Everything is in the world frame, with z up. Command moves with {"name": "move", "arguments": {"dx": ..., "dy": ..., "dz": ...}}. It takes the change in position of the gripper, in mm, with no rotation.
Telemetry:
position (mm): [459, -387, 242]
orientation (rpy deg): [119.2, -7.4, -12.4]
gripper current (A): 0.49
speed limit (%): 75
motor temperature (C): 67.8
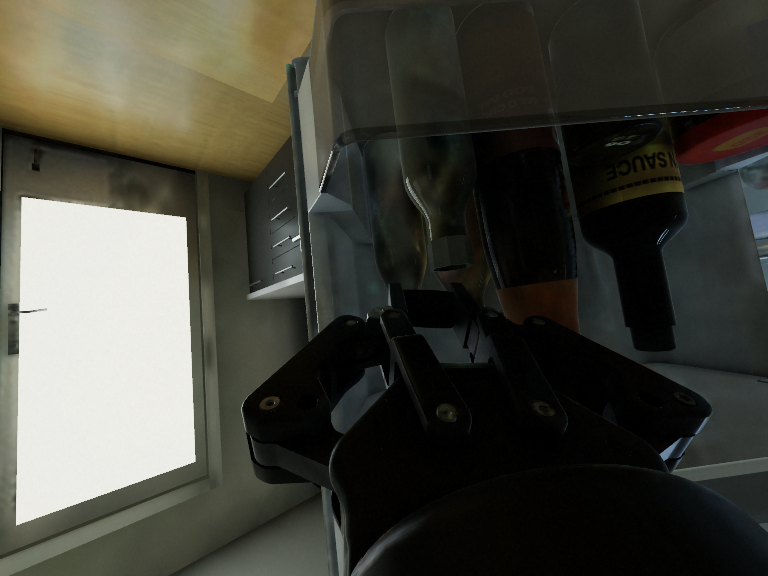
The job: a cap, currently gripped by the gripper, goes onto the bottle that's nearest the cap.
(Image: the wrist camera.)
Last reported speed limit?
75%
